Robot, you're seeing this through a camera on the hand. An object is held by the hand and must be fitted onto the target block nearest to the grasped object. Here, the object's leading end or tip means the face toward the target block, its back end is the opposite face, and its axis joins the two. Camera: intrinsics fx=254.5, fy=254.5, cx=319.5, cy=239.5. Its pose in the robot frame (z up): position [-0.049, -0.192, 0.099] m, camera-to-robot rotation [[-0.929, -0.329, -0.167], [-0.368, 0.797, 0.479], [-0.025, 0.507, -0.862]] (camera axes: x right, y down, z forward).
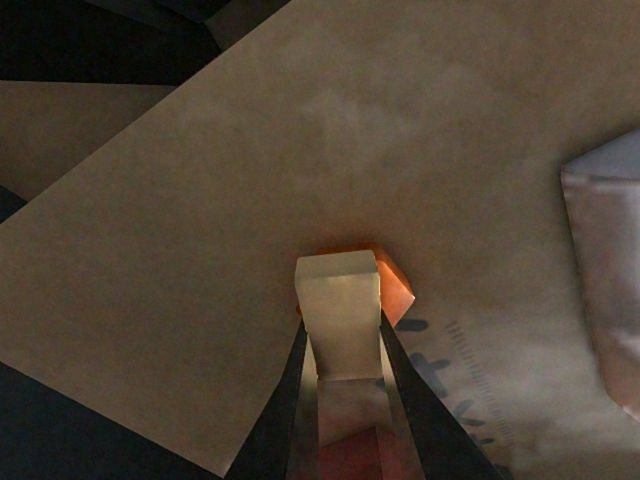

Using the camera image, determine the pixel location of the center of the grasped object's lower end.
[342, 307]
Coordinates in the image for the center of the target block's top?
[353, 305]
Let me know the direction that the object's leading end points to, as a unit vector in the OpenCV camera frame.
[0.02, -0.49, 0.87]
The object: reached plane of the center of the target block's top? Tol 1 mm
no
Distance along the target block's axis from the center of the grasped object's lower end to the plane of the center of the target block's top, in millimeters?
3.0 mm
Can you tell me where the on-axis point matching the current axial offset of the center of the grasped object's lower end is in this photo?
[354, 310]
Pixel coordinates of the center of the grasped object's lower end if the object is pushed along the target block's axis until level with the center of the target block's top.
[341, 302]
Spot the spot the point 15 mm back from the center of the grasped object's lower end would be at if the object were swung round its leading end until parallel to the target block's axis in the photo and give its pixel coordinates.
[344, 336]
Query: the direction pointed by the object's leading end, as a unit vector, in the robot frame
[0.00, 0.02, -1.00]
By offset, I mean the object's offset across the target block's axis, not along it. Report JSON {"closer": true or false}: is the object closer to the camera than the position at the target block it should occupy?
{"closer": true}
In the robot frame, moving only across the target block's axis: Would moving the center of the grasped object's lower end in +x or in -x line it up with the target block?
-x
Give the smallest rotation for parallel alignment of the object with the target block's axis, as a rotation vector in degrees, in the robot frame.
[-1, 0, 0]
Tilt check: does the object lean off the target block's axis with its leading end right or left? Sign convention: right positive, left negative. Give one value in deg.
-0.4
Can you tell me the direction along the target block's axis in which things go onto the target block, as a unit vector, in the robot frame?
[0.00, 0.00, -1.00]
